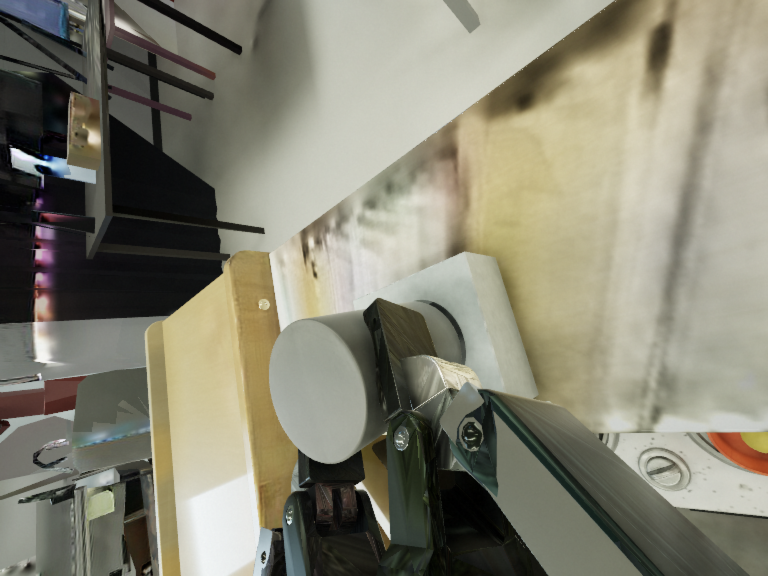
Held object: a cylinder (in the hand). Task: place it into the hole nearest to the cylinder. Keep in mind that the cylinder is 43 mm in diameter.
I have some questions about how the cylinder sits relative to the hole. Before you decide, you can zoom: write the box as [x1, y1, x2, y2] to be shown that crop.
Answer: [230, 200, 490, 460]
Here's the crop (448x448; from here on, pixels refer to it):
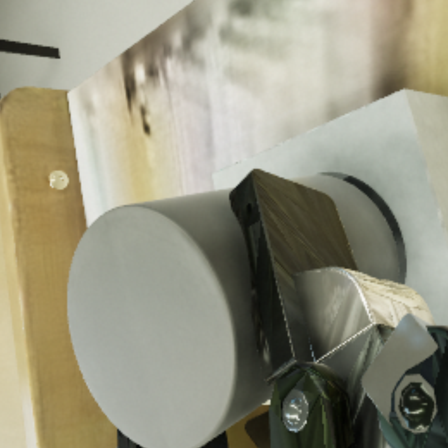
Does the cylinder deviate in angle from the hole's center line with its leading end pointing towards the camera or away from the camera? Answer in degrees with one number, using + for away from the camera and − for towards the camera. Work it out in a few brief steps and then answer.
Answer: Leading end at (321, 256)
50 mm back along its center line: (186, 310)
If it were straight, that would be at (169, 289)
The difference has a component of 11.9 px towards the camera
At about 3.26 px/mm, that's 11.9 / 3.26 = 3.7 mm
Its tail end leans asin(3.7 / 50) = 4° that way, so its leading end points away from the camera
Answer: 4
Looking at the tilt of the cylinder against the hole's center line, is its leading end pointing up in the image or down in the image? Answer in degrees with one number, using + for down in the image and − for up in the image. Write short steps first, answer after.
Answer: Leading end at (321, 256)
50 mm back along its center line: (186, 310)
If it were straight, that would be at (169, 289)
The difference has a component of 23.7 px down in the image
At about 5.34 px/mm, that's 23.7 / 5.34 = 4.4 mm
Its tail end leans asin(4.4 / 50) = 5° that way, so its leading end points up in the image
Answer: -5
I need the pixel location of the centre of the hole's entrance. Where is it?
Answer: (331, 254)
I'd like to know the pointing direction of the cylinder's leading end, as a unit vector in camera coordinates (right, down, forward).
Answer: [0.59, -0.05, 0.80]
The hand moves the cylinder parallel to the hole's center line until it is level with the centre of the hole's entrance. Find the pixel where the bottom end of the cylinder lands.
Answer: (330, 254)
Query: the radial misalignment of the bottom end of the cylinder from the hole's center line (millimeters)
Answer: 0.4
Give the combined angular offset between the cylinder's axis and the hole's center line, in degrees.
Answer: 7
